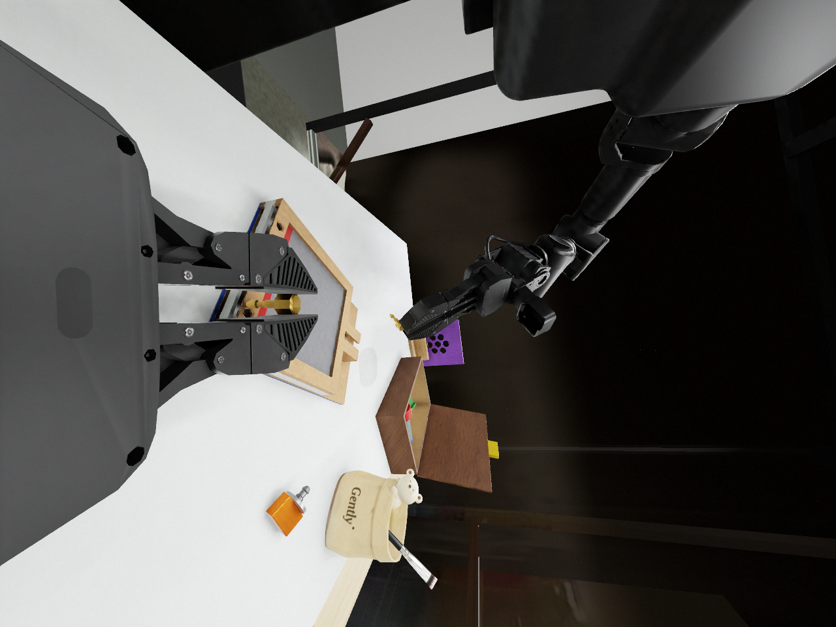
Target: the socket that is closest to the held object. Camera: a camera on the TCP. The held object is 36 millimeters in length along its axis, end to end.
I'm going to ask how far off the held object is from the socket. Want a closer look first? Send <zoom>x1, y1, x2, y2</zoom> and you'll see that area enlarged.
<zoom>190, 250, 290, 350</zoom>
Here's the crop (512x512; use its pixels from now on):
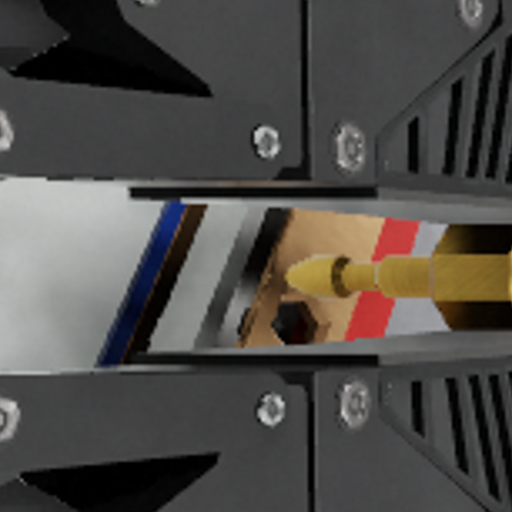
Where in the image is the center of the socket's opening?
(301, 325)
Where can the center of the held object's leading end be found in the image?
(290, 276)
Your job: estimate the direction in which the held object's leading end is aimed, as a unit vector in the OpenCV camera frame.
[-1.00, 0.00, 0.03]
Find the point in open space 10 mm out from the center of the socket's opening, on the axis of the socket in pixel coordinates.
(361, 318)
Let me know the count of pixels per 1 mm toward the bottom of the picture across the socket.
7.1
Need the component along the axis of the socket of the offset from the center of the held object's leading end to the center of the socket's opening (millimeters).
1.1 mm
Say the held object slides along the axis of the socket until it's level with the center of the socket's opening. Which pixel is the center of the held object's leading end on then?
(284, 277)
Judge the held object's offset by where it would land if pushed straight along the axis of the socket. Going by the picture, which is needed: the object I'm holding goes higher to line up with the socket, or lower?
lower
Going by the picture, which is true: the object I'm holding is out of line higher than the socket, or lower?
higher
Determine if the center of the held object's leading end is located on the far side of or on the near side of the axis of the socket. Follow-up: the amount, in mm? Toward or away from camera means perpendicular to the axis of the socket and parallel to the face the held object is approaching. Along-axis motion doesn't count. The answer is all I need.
Near side, 1.6 mm
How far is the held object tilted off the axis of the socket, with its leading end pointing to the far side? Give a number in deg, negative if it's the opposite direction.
-10.1
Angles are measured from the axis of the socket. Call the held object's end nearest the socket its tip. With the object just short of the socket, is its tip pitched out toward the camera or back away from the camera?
Out toward the camera
